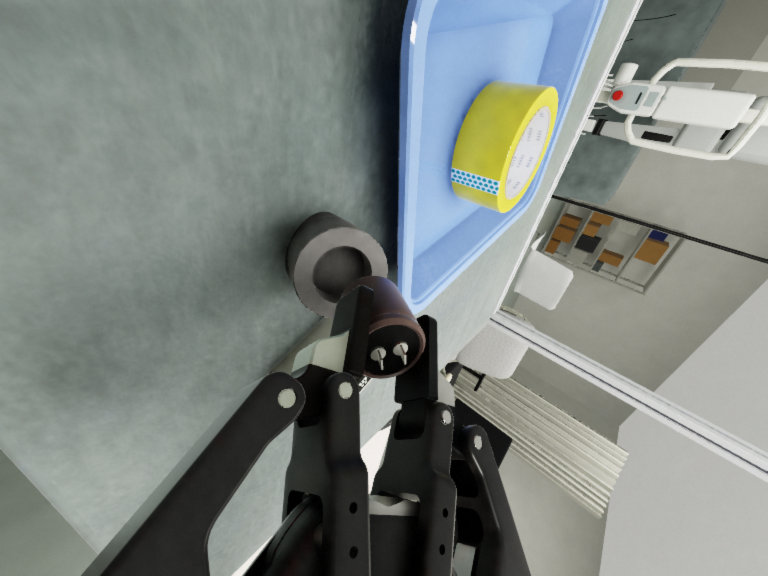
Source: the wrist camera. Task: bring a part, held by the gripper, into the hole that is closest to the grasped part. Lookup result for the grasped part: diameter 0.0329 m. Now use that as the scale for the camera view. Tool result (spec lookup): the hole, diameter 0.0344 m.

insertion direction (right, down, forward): [-0.36, -0.36, 0.86]
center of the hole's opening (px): [343, 275]
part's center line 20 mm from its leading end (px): [378, 325]

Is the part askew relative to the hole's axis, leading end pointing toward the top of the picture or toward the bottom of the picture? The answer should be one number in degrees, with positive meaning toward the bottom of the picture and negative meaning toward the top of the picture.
-8

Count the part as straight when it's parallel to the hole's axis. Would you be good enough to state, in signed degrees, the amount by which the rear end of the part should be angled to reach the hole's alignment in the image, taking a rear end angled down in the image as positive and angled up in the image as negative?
-8°
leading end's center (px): [369, 302]

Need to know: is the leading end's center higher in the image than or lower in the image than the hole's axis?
lower

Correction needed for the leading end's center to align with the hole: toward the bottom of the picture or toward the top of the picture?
up
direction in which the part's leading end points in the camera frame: [-0.25, -0.49, 0.83]
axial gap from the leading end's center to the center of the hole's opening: 0.0213 m
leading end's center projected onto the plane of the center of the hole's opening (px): [358, 287]
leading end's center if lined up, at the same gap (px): [353, 289]

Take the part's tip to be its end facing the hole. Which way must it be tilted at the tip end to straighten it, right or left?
left

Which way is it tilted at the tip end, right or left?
right
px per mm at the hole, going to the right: 1.7
